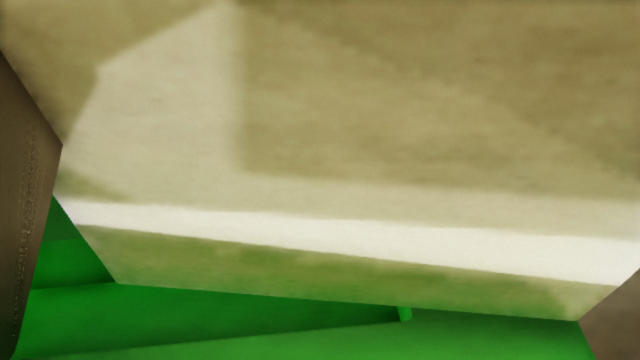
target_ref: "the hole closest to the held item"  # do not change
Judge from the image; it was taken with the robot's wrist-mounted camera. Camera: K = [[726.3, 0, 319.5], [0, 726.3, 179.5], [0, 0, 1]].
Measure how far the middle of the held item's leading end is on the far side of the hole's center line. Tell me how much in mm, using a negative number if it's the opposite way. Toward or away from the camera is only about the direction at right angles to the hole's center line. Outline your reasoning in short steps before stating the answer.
Leading end at (350, 229), hole at (188, 280)
Gap along the axis ≈ 12.2 mm
Pushed straight in, it lands at (352, 285)
Its miss has a component of 27.5 px nearer to the camera
Scale that way ≈ 4.28 px/mm
Offset = 27.5 / 4.28 = 6.4 mm
So: -6.4
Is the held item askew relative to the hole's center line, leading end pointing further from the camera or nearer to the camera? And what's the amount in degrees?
Further, 27°
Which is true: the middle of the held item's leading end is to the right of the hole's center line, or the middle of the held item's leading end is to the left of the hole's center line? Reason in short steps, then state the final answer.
Leading end at (350, 229), hole at (188, 280)
Gap along the axis ≈ 12.2 mm
Pushed straight in, it lands at (352, 285)
Its miss has a component of 161.3 px to the right
Scale that way ≈ 6.08 px/mm
Offset = 161.3 / 6.08 = 26.5 mm
So: Right
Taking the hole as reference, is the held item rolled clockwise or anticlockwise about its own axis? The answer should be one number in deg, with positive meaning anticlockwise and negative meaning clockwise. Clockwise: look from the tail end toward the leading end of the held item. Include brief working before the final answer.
Across its leading end, its midline runs from (132, 212) to (572, 245)
Matched to the hole, that would run from (128, 249) to (566, 209)
So it's rolled about 10° clockwise
So: -10
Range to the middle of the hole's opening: 12.4 cm
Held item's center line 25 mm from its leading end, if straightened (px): (346, 85)
